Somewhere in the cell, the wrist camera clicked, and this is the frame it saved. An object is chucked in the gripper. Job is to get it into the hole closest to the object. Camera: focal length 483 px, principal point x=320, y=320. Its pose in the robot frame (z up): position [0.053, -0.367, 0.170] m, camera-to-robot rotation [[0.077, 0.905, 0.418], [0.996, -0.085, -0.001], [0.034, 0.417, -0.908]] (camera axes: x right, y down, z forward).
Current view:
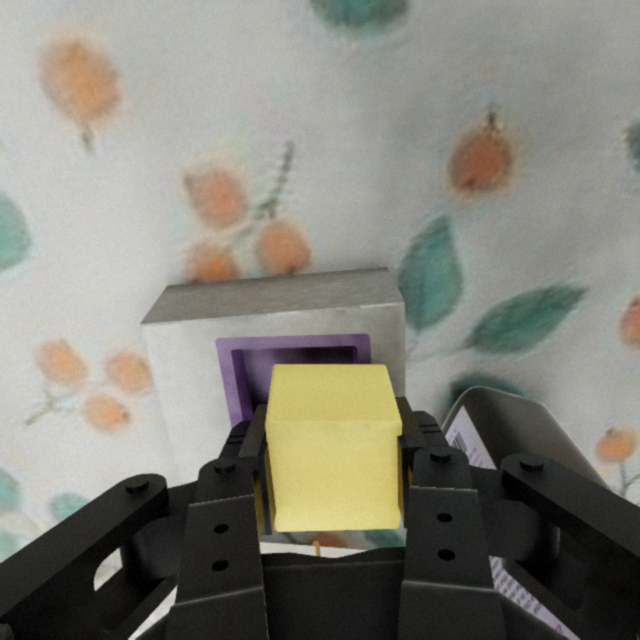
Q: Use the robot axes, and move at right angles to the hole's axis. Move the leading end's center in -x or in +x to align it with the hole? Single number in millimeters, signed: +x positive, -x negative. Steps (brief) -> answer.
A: Move right ≈ -10.6 mm, along [0.04, 1.00, 0.00]
Move away from the camera ≈ -3.3 mm, along [1.00, -0.04, 0.00]
x: -10.6 × 0.04 + -3.3 × 1.0 = -3.7 mm
So: -3.7

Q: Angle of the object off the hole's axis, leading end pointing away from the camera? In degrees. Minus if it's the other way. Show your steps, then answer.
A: Leading end at x=332, y=412
30 mm back along its center line: x=334, y=470
If it were straight, that would be at x=338, y=476
The difference has a component of 6.3 px towards the camera
At about 2.81 px/mm, that's 6.3 / 2.81 = 2.2 mm
Its rear end leans asin(2.2 / 30) = 4° that way, so its leading end points away from the camera
So: 4

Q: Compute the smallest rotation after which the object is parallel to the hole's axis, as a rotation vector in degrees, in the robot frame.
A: [-2, 4, 0]

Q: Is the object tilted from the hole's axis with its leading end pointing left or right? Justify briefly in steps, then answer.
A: Leading end at x=332, y=412
30 mm back along its center line: x=334, y=470
If it were straight, that would be at x=338, y=476
The difference has a component of 3.9 px left
At about 3.63 px/mm, that's 3.9 / 3.63 = 1.1 mm
Its rear end leans asin(1.1 / 30) = 2° that way, so its leading end points right
So: Right

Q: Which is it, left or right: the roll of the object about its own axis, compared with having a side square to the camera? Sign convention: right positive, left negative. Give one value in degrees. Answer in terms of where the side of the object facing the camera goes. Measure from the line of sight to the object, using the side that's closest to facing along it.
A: -1

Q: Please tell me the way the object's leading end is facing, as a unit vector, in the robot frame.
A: [0.08, 0.03, -1.00]

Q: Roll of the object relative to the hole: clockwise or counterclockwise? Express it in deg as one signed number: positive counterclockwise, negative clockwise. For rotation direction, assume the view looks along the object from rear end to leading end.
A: -1

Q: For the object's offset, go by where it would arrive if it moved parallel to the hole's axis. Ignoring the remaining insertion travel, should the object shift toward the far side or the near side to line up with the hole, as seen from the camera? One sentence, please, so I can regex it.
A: It should shift toward the near side.

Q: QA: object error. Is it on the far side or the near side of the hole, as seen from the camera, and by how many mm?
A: Far side, 3.3 mm

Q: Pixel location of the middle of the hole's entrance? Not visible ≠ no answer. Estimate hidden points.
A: x=300, y=400

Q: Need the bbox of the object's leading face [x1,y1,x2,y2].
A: [272, 357, 387, 463]

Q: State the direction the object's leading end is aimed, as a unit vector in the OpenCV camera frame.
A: [0.00, -0.35, 0.94]

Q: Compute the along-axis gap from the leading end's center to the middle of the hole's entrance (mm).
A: 3.3 mm

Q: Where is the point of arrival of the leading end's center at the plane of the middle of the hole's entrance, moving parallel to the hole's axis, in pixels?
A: x=331, y=406
